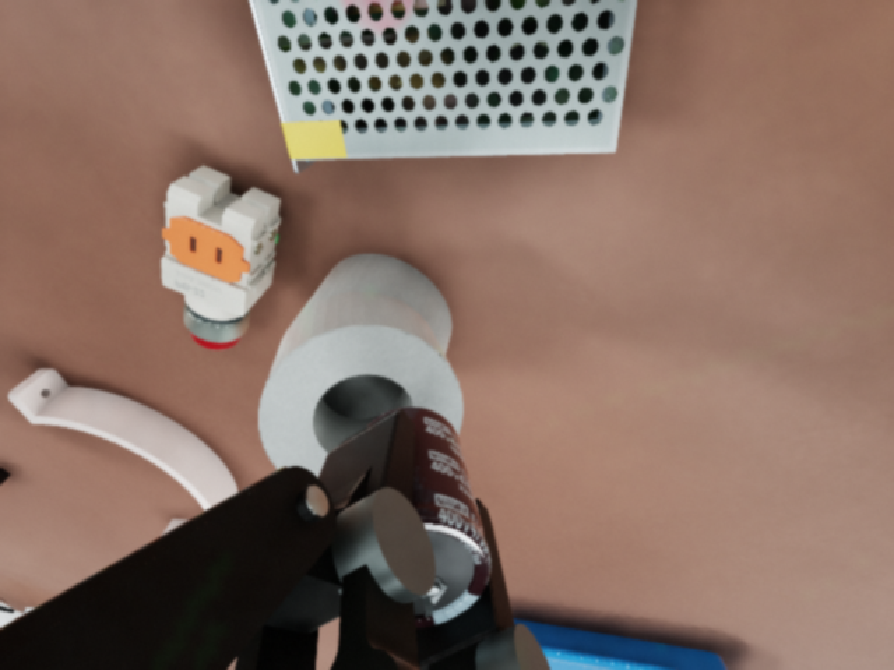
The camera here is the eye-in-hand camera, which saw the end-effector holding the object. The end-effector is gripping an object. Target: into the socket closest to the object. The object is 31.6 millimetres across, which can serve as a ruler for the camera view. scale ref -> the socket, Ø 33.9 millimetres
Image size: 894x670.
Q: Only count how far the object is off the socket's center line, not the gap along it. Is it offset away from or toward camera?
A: Away
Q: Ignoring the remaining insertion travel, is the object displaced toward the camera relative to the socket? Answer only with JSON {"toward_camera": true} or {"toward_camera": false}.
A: {"toward_camera": false}
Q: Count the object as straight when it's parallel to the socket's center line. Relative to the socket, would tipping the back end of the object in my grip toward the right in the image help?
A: Yes
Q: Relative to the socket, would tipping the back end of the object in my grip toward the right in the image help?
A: Yes
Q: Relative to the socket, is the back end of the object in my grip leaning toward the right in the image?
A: No
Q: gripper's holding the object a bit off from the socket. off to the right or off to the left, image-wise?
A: to the right
